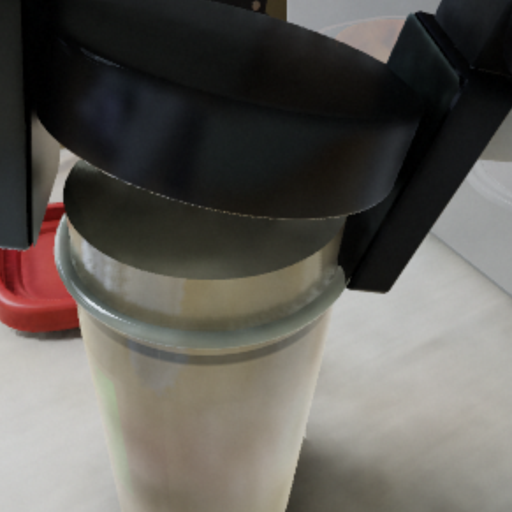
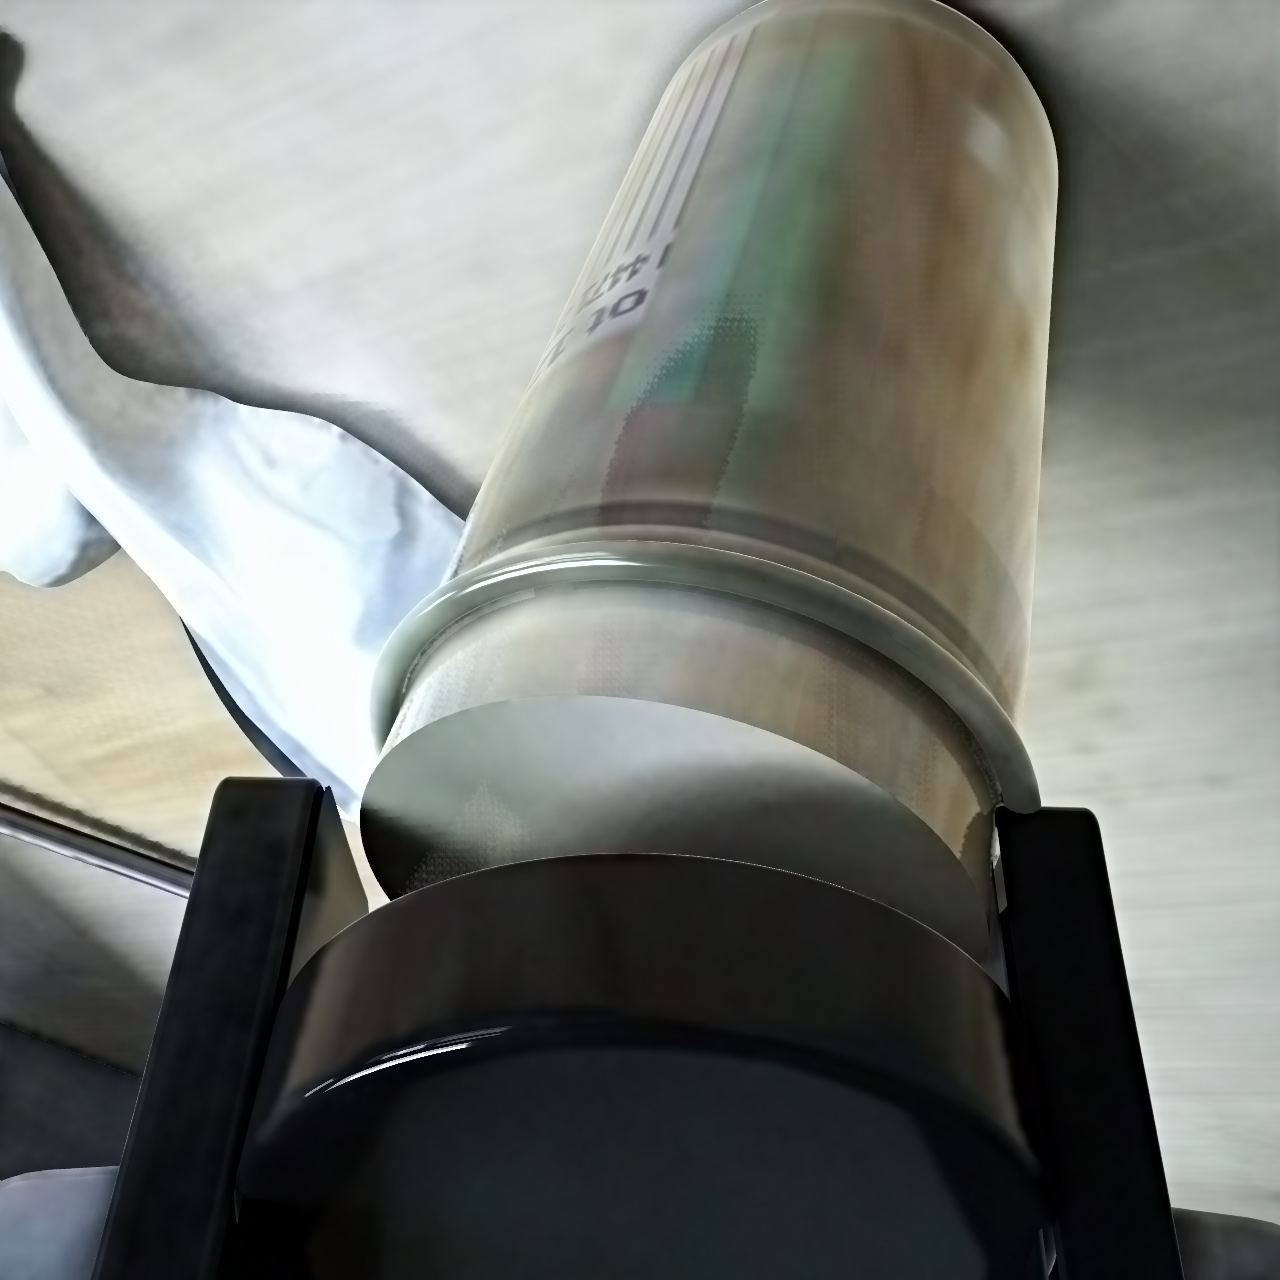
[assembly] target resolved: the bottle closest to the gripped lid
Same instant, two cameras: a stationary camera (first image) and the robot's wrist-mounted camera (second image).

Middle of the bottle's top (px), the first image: (209, 183)
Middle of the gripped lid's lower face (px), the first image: (223, 125)
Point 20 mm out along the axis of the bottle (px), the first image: (210, 58)
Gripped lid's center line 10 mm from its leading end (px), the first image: (239, 53)
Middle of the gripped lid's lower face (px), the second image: (649, 1091)
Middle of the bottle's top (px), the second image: (662, 906)
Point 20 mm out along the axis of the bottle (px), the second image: (592, 1182)
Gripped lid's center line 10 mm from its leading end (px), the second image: (643, 1238)
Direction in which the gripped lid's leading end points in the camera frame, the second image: [0.04, -0.67, 0.74]
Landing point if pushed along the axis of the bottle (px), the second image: (686, 936)
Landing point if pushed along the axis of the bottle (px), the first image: (221, 195)
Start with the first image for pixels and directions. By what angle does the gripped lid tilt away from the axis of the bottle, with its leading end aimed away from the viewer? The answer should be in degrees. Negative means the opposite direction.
-6.6
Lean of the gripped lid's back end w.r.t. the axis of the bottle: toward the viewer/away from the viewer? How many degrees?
6.6° away
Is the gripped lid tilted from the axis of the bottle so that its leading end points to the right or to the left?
Left
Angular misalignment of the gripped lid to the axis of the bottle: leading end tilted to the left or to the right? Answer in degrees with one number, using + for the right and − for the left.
-10.4
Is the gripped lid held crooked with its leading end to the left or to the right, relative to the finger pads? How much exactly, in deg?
0.2° left
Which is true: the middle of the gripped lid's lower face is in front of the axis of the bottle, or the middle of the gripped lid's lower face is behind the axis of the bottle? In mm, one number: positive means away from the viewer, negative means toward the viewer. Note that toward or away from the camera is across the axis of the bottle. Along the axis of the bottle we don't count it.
-3.3
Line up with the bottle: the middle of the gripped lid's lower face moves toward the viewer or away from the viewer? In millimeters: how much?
3.3 mm away
